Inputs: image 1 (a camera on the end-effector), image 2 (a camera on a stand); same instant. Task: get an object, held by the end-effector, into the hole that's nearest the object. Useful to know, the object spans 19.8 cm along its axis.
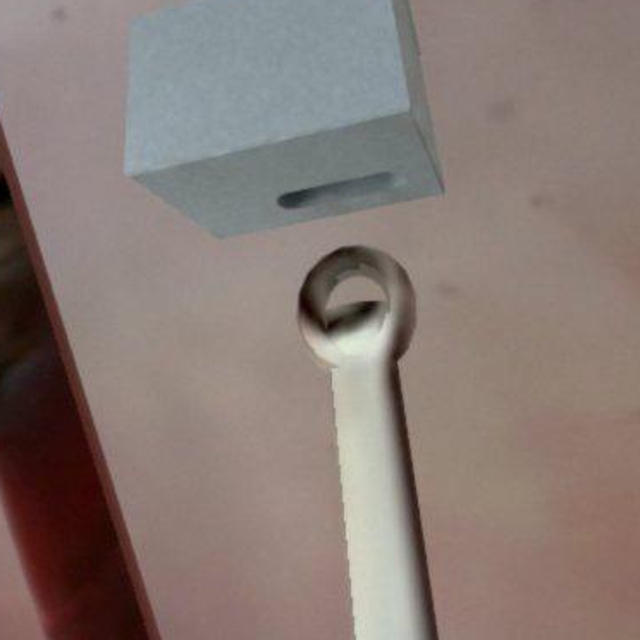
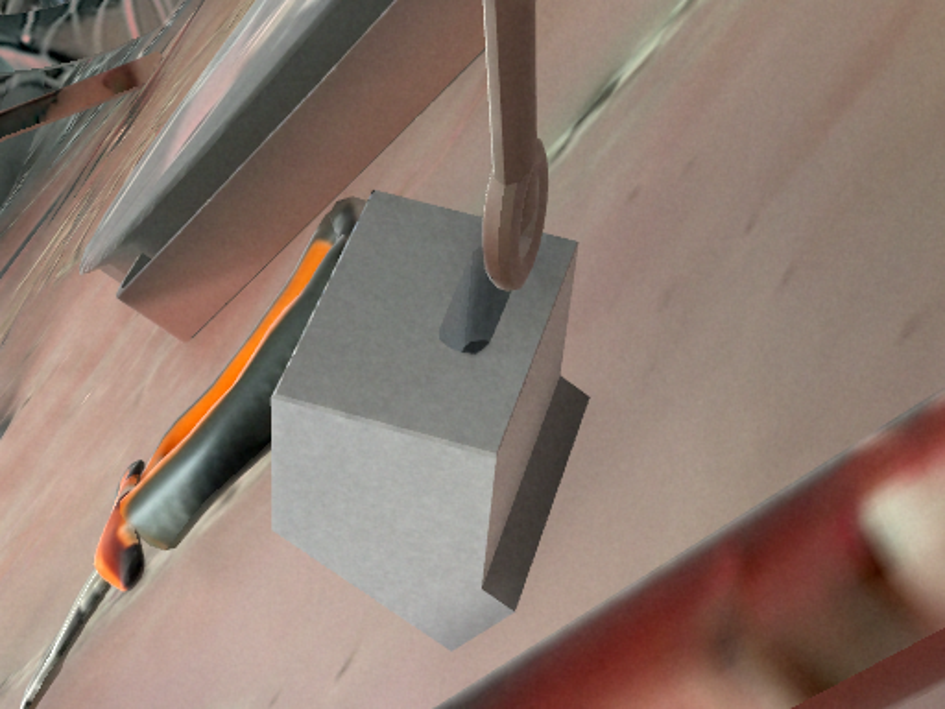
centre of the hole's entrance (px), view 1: (340, 191)
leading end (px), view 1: (346, 245)
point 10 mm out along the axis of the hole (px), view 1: (344, 233)
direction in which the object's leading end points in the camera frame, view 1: [-0.07, -0.82, 0.57]
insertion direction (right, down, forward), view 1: [-0.09, -0.88, 0.46]
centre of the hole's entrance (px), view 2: (480, 297)
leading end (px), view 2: (518, 275)
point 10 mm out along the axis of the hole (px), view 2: (484, 260)
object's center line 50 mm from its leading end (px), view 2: (509, 55)
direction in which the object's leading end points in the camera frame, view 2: [0.04, 0.72, 0.70]
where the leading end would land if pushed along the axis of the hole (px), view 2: (514, 312)
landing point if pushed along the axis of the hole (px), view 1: (341, 203)
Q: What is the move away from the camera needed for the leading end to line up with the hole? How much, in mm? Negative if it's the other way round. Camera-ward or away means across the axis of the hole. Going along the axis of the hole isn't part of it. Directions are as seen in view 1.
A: -7.3
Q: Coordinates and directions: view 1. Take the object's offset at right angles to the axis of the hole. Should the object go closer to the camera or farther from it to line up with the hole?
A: Closer
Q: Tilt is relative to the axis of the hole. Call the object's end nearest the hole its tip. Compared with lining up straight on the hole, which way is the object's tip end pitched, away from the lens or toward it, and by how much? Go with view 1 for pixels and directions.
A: Away from the lens, 7°
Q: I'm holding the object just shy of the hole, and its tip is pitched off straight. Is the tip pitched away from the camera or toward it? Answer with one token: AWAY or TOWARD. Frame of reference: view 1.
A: AWAY
